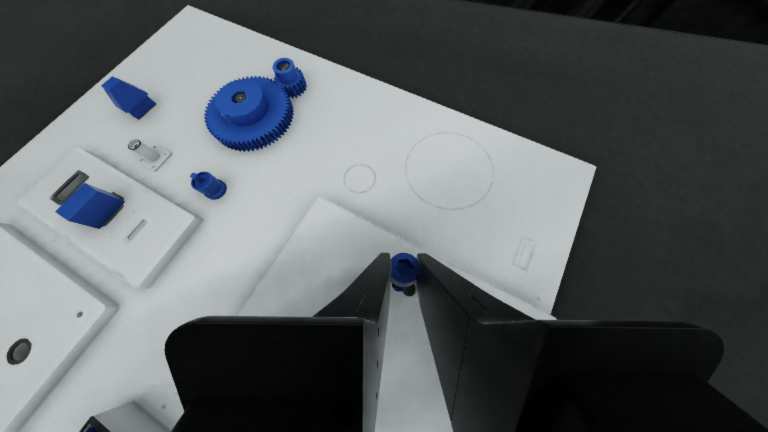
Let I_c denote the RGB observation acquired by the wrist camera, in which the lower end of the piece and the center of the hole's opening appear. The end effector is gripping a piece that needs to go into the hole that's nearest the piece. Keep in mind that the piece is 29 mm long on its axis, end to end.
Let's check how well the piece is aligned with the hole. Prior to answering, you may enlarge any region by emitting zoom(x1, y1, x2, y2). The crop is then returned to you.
zoom(360, 240, 460, 340)
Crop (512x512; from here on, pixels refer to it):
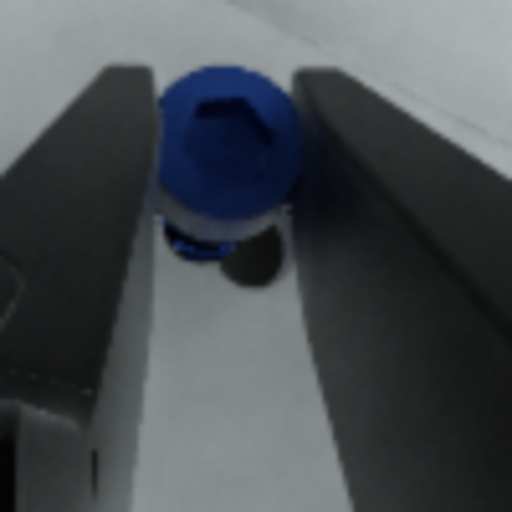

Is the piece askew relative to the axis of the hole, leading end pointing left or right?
Left

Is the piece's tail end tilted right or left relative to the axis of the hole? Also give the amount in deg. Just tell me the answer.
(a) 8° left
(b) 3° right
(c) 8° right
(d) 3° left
b

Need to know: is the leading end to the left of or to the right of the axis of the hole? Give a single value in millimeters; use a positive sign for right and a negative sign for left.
-5.8

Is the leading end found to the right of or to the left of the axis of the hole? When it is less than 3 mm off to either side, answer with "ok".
Left

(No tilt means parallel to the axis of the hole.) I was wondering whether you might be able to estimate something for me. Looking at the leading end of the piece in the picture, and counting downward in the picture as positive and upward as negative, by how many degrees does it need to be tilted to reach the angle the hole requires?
-9°

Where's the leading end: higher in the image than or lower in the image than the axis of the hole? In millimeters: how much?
Higher, 1.6 mm

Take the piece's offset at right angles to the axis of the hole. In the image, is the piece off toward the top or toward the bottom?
Top
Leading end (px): (201, 221)
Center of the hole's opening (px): (254, 243)
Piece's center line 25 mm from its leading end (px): (223, 151)
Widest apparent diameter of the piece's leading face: 85 px
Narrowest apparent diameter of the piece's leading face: 81 px
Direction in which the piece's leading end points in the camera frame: [-0.02, 0.47, 0.88]

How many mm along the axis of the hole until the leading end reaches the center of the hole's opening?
Unclear from nearly end-on: roughly 0 to 13 mm. A side view would settle it.
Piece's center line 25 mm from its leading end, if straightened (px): (209, 198)
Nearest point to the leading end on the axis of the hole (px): (260, 238)
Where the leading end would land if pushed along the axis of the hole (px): (198, 228)
